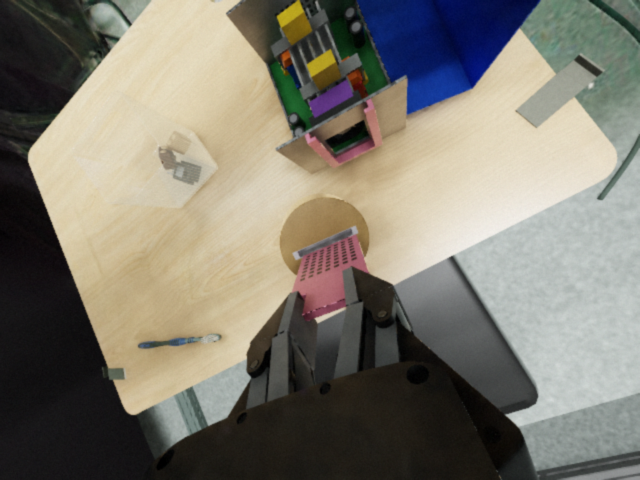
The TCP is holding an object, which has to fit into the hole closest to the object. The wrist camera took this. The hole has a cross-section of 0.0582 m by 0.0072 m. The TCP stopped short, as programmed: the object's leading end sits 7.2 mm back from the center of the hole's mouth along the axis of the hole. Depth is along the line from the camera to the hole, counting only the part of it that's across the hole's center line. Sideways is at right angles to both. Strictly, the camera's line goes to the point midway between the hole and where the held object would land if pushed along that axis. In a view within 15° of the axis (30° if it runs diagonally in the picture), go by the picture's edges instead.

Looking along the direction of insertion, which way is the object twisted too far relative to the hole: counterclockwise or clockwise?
counterclockwise
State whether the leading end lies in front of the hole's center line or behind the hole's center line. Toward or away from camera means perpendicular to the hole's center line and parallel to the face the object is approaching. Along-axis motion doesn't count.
Behind
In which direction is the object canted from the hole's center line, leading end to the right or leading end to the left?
Right
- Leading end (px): (330, 246)
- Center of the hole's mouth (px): (325, 243)
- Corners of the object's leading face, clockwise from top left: (303, 255), (355, 233), (356, 237), (305, 258)
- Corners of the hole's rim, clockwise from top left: (297, 251), (351, 228), (353, 234), (300, 257)
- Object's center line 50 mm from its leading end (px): (329, 266)
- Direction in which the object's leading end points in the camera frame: [0.05, -0.29, 0.95]
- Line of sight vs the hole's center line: 18.7°
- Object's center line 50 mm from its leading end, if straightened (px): (340, 265)
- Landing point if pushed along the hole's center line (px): (328, 244)
